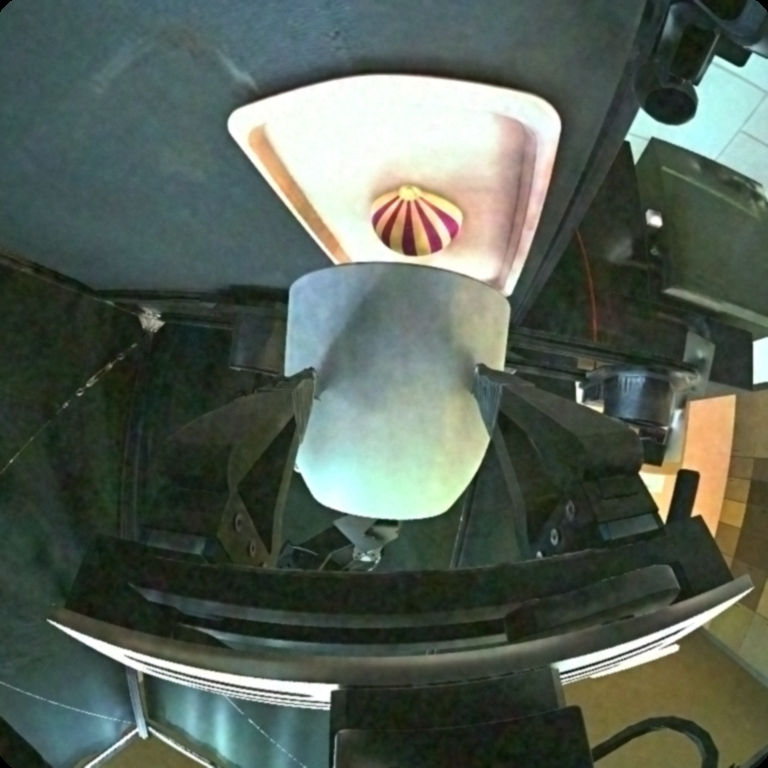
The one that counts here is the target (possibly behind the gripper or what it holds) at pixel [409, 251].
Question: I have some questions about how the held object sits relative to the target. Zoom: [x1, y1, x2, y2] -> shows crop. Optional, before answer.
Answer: [240, 200, 570, 530]
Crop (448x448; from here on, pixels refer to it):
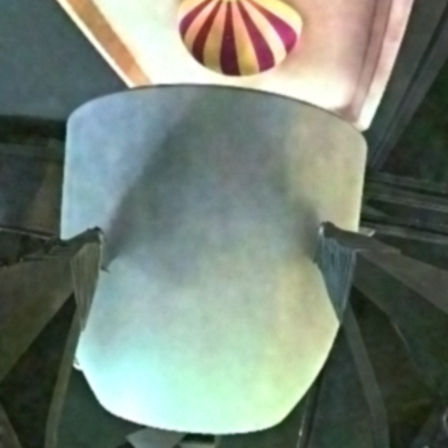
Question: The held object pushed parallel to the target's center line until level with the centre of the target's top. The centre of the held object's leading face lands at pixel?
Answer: (229, 71)
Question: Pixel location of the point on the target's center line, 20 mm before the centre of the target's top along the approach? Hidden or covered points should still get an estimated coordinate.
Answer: (223, 111)
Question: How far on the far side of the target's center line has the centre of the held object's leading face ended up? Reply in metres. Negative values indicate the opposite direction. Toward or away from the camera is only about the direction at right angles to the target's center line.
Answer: 0.0018
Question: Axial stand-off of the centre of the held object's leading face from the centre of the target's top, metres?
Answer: 0.0331 m
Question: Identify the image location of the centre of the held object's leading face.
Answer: (216, 141)
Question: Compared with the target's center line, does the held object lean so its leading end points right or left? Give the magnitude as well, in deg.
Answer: left, 5.1°
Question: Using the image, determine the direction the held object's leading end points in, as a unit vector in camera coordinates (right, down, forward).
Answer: [0.09, -0.99, 0.09]
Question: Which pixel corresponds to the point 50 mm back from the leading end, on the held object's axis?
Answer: (206, 259)
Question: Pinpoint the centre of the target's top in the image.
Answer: (230, 70)
